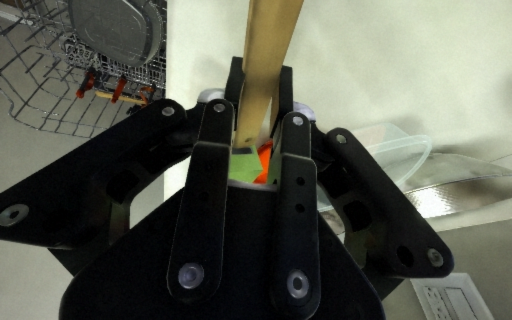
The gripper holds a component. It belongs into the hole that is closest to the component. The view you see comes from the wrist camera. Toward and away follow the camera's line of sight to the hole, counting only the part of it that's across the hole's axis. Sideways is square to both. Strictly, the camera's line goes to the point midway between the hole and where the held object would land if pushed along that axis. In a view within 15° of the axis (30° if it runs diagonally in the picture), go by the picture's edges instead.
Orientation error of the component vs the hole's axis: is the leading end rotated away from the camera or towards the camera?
away
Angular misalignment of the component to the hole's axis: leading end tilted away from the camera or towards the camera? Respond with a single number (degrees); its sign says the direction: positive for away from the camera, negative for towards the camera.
19
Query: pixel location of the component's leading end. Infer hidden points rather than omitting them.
(243, 144)
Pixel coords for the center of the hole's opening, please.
(240, 150)
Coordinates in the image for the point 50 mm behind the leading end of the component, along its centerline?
(249, 119)
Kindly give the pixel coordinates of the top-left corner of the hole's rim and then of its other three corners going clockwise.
(228, 147), (250, 147), (252, 153), (230, 154)
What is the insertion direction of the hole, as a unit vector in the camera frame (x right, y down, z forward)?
[-0.39, 0.51, 0.77]
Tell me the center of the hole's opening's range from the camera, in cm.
19.2 cm
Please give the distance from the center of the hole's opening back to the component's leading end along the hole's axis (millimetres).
10 mm
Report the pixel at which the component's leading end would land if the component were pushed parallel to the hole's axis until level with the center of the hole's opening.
(240, 150)
